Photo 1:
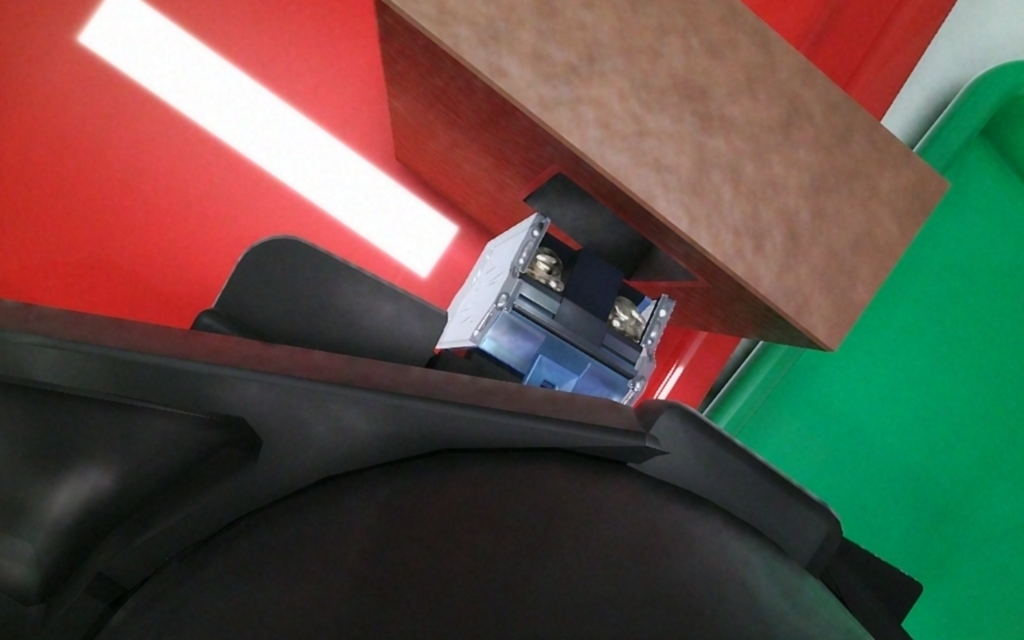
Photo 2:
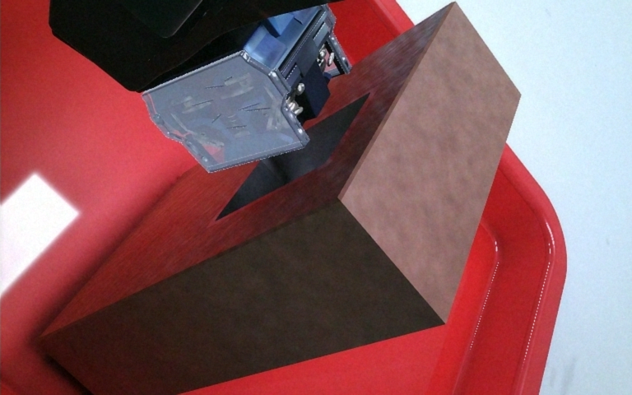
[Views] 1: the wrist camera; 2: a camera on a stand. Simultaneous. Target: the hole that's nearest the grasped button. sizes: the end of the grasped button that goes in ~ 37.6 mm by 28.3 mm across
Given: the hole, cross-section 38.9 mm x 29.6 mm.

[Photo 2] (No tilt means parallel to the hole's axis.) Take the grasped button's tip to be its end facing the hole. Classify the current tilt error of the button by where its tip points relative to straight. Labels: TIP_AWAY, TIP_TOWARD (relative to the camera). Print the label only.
TIP_AWAY
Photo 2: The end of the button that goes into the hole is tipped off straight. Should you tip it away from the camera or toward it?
toward
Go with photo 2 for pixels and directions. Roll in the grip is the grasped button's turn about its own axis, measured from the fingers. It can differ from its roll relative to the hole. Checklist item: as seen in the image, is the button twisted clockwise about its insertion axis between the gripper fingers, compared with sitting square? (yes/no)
Yes
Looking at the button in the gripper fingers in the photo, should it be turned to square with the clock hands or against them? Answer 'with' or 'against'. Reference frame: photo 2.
against
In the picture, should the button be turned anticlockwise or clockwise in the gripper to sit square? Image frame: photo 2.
anticlockwise
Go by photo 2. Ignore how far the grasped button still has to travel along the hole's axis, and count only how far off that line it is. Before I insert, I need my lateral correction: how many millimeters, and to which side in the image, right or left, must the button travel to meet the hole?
3.6 mm, left
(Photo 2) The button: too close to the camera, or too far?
Too close
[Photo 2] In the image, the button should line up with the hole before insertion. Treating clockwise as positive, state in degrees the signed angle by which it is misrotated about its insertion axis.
+4°
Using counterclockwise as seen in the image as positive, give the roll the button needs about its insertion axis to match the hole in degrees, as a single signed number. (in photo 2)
4
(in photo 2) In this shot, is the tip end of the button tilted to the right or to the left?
It's tilted to the left.
